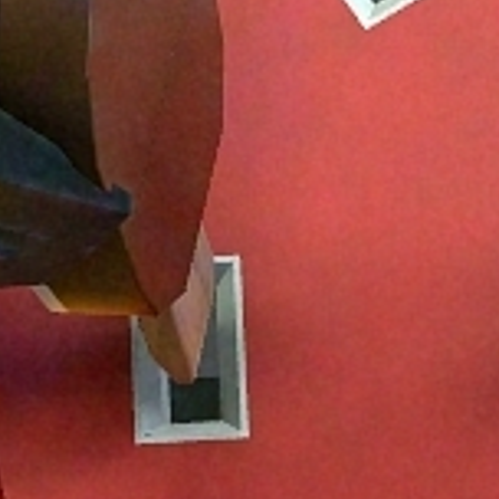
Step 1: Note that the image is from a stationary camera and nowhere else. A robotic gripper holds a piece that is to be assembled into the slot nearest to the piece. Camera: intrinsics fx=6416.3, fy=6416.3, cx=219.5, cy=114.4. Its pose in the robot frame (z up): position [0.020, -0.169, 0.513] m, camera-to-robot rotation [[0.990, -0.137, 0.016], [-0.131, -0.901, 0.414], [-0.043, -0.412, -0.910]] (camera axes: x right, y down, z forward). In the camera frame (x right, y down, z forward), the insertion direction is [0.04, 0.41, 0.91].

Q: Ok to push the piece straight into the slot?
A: No. Swing the piece's tail end 7° right and 14° closer to the camera, pivoting on its leading end. Twist it 12° counterclockwise, as seen from its tail end. Shift the piece 0.5 mm left and 0.6 mm farther from the camera. Then push it straight in.

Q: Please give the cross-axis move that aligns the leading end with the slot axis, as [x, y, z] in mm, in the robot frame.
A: [-0.5, 0.6, 0.0]

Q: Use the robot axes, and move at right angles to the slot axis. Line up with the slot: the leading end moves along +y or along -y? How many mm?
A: +y, 0.6 mm

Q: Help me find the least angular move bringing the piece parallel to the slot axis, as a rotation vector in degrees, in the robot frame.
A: [14, 7, 0]

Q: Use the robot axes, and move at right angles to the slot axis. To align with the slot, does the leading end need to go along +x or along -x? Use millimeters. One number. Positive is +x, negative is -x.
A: -0.5

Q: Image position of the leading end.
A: (194, 341)

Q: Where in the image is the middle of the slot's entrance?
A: (188, 349)

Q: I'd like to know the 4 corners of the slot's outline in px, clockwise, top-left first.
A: (143, 274), (225, 269), (232, 424), (150, 429)

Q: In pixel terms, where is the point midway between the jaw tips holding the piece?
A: (94, 56)

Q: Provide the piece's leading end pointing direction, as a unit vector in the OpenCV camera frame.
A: [0.19, 0.59, 0.78]

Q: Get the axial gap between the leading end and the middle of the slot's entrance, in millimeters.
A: 2.7 mm

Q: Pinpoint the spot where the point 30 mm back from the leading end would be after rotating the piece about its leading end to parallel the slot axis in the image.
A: (173, 169)

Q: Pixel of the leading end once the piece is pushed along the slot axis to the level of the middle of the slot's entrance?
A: (196, 355)

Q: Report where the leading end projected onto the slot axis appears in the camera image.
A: (186, 334)

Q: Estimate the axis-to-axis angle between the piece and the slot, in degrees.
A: 15°
